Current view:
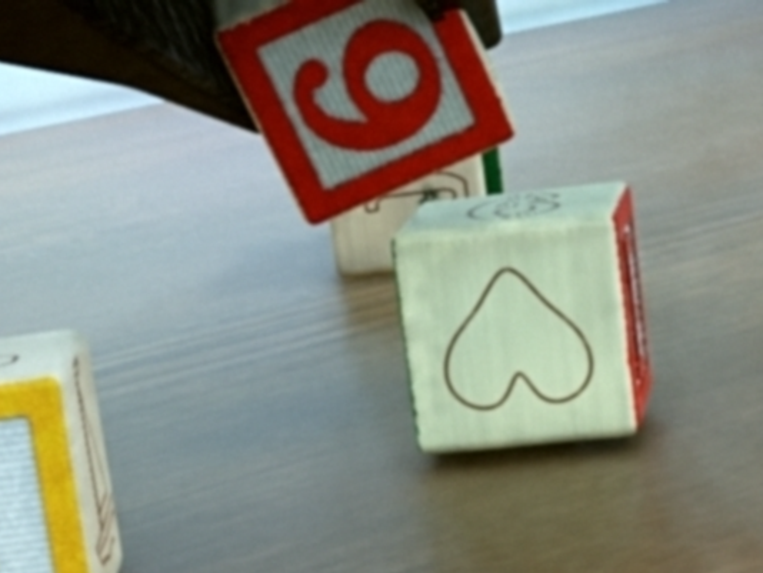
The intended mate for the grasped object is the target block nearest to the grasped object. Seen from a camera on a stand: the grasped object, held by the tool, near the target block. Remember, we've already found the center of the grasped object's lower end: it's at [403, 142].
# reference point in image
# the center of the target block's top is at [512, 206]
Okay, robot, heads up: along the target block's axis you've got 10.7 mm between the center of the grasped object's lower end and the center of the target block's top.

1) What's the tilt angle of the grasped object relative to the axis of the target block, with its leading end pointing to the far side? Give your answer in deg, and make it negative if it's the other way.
18
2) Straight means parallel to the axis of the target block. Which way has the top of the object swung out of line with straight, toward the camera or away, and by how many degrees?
Toward the camera, 18°
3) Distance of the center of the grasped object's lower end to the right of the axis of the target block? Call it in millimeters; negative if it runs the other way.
-13.6
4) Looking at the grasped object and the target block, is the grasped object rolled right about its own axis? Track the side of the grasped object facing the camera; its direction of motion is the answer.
yes
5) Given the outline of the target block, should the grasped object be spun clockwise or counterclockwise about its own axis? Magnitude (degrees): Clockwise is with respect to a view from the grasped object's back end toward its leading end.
9° clockwise
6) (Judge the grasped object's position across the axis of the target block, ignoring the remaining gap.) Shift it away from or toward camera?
Away
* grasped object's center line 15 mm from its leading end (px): [358, 46]
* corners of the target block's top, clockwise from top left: [418, 201], [629, 178], [614, 211], [388, 235]
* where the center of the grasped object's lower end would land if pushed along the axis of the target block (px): [413, 221]
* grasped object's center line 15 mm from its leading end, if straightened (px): [388, 29]
